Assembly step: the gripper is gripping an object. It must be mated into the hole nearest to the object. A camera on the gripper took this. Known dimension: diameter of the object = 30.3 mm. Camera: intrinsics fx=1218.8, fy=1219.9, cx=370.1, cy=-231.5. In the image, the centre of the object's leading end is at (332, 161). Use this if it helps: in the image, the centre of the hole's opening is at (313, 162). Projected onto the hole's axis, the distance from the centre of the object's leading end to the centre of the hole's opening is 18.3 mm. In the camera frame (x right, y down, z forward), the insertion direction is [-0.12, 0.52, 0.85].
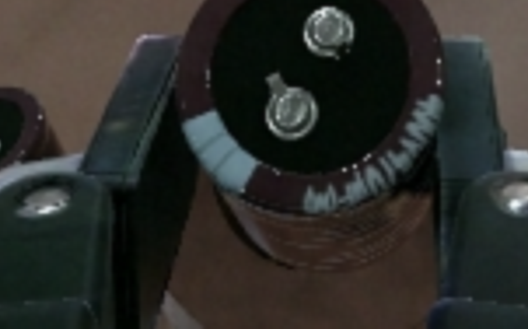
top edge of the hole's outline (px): (316, 63)
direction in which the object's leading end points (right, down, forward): [0.03, 0.50, 0.86]
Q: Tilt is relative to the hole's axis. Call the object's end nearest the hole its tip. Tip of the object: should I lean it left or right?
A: Left.
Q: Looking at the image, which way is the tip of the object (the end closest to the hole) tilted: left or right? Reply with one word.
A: right
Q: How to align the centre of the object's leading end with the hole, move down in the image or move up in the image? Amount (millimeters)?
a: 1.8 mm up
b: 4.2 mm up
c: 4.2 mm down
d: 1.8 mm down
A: b
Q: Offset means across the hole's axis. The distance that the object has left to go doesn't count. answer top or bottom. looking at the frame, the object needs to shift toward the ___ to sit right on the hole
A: top
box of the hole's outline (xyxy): [212, 63, 414, 271]
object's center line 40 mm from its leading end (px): (313, 83)
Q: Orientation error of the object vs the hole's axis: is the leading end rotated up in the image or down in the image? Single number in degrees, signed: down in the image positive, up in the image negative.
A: -1
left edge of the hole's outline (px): (211, 159)
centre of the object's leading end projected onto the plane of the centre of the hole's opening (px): (321, 190)
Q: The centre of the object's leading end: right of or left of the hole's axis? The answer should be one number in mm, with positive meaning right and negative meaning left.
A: 1.3
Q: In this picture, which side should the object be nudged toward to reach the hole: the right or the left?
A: It should be nudged toward the left.
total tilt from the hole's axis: 9°
